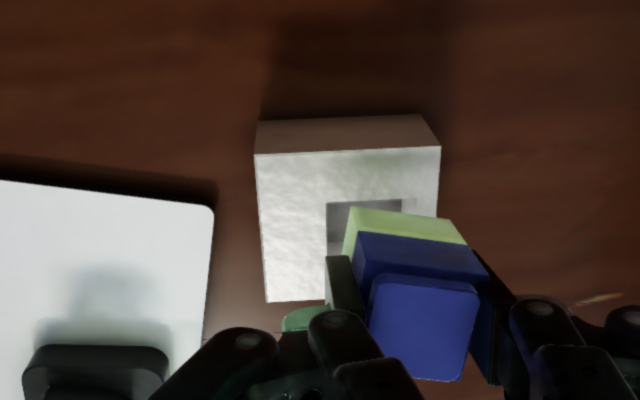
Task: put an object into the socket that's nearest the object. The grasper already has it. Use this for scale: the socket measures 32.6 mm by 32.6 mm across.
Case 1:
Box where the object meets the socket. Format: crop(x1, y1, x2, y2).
crop(190, 50, 540, 400)
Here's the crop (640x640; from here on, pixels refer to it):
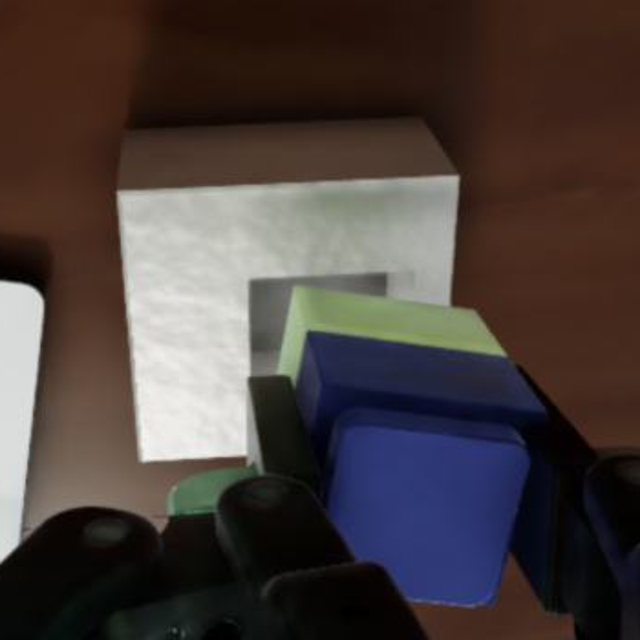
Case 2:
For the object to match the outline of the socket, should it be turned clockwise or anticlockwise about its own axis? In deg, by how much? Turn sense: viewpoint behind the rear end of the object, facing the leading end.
11° anticlockwise
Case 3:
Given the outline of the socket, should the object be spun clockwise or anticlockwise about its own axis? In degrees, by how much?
11° anticlockwise
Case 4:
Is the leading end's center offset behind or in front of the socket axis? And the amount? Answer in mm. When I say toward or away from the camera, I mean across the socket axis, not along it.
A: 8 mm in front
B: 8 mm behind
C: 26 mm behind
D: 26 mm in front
A
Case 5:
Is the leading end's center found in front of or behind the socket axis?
in front
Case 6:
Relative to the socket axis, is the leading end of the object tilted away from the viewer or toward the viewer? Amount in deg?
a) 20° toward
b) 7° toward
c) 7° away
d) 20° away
c
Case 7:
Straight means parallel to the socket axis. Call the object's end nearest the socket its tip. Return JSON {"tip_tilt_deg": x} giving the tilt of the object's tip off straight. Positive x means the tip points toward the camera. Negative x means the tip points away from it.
{"tip_tilt_deg": -7}
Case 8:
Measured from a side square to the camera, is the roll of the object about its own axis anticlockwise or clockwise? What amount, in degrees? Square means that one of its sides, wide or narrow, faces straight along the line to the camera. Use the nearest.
31° clockwise
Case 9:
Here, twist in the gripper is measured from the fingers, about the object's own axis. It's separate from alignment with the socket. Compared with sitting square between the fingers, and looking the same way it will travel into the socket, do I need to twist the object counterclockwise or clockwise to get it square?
counterclockwise
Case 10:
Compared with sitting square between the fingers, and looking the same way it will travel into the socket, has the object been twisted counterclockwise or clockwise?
clockwise
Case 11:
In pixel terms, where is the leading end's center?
[366, 381]
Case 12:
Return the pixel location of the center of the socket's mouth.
[330, 347]
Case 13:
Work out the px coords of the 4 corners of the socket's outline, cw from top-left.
[247, 278], [415, 270], [407, 410], [251, 418]
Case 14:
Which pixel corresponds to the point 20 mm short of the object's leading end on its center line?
[387, 435]
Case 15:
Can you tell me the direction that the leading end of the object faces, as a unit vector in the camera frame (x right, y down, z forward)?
[-0.05, -0.33, 0.94]
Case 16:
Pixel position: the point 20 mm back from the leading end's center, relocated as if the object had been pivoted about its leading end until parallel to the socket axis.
[387, 450]
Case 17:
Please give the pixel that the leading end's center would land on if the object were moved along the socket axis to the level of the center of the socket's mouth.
[343, 306]
